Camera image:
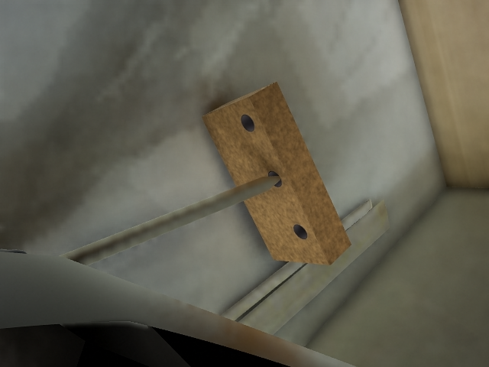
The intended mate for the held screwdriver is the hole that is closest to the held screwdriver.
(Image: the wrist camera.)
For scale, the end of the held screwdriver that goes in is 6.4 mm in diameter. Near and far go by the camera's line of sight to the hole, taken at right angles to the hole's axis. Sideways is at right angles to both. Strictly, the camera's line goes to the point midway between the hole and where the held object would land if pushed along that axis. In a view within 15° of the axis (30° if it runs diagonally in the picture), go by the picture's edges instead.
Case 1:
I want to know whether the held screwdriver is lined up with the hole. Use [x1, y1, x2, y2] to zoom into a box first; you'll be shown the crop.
[190, 140, 300, 250]
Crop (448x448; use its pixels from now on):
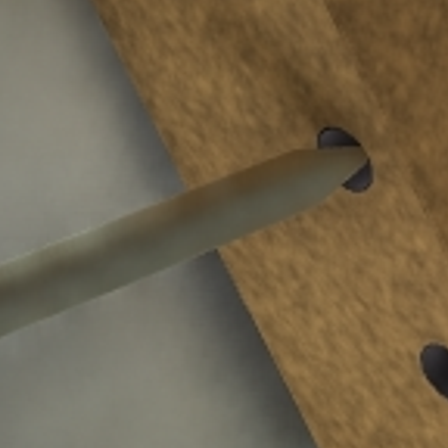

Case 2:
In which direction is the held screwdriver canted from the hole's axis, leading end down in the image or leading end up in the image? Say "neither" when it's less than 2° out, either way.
Down

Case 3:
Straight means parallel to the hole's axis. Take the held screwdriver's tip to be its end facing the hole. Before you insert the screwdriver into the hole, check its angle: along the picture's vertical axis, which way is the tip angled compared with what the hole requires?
Down

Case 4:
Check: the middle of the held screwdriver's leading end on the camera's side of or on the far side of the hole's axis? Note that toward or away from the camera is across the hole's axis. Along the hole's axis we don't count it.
Camera's side

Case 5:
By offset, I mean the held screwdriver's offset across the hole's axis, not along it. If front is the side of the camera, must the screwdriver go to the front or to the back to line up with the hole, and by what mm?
To the back, 4.6 mm.
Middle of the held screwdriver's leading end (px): (361, 155)
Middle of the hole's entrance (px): (344, 159)
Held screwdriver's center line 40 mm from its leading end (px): (40, 286)
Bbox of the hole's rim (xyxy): [319, 129, 370, 189]
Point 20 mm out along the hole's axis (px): (215, 253)
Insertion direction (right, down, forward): [0.70, -0.48, 0.53]
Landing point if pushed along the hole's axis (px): (369, 149)
